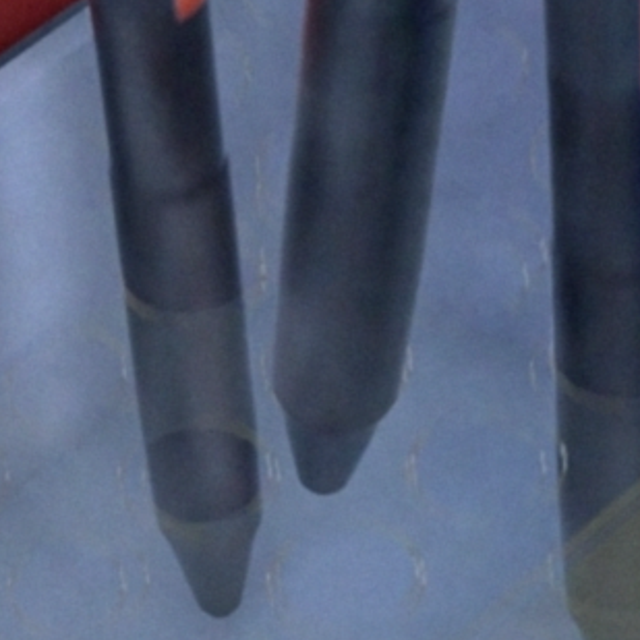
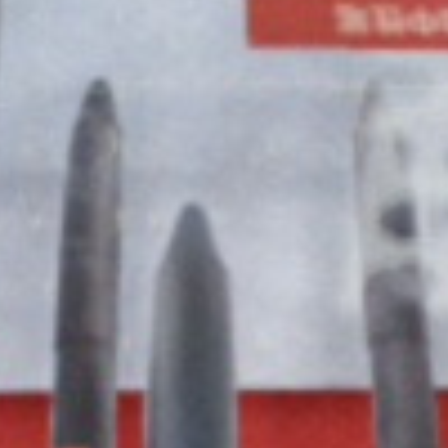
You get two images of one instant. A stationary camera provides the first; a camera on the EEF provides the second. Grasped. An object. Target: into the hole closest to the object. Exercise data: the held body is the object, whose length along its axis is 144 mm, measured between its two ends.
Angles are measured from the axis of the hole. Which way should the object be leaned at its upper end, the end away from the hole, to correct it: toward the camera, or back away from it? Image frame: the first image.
Back away from it
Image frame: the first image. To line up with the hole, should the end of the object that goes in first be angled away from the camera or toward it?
toward
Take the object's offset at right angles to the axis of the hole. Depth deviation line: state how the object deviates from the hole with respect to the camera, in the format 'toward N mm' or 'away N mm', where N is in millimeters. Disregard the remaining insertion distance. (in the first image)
away 1.9 mm
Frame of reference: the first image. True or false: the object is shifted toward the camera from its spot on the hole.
False
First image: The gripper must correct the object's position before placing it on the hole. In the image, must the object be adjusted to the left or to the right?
To the right
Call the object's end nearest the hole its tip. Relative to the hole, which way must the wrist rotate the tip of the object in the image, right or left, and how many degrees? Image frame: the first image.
Right, 5.6 degrees
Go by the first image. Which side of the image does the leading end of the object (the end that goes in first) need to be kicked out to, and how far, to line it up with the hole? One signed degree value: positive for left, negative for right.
-5.6°
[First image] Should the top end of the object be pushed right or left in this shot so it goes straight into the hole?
Left.
